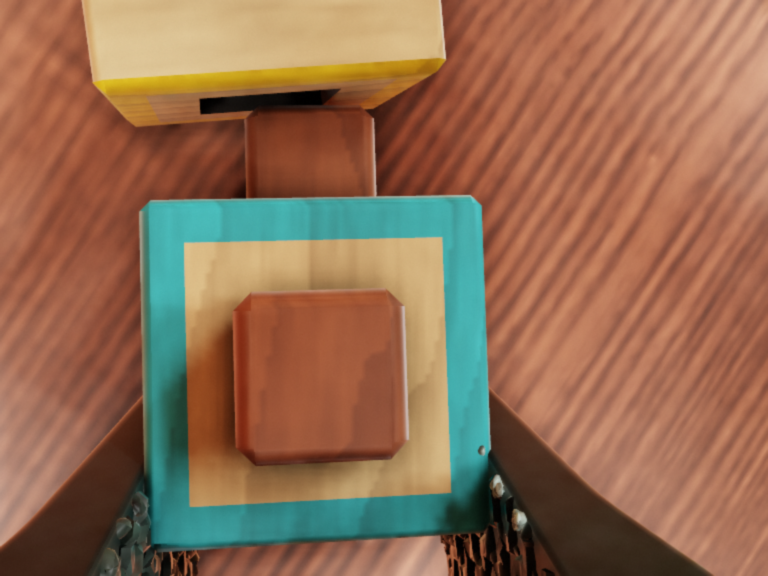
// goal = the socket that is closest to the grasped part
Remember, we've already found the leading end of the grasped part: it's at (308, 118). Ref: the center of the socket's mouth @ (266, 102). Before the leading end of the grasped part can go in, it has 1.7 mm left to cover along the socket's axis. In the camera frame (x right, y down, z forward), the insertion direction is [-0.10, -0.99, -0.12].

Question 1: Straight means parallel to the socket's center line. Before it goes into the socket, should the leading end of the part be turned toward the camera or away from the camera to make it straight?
toward

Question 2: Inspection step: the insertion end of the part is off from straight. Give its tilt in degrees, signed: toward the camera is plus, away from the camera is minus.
-9°

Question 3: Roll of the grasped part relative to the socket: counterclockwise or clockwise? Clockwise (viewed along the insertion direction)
counterclockwise

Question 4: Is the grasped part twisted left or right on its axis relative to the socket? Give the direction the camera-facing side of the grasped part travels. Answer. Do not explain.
left

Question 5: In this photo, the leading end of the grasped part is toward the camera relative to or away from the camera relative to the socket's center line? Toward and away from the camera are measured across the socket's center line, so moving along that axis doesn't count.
away

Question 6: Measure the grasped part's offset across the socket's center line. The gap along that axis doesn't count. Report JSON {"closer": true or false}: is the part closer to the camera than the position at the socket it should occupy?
{"closer": false}

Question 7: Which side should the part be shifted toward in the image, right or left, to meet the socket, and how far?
Left, 4.4 mm

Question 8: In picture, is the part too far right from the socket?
Yes

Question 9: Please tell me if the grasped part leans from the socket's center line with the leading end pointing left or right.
right

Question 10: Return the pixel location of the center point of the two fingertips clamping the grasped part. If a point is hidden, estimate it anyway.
(316, 409)

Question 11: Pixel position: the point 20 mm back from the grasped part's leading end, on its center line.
(314, 297)

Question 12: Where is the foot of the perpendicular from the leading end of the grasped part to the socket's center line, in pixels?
(268, 119)

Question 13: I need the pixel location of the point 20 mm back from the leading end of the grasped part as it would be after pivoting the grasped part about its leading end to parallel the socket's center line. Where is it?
(327, 295)

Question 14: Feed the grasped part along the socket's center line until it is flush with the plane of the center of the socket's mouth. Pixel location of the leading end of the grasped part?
(307, 102)
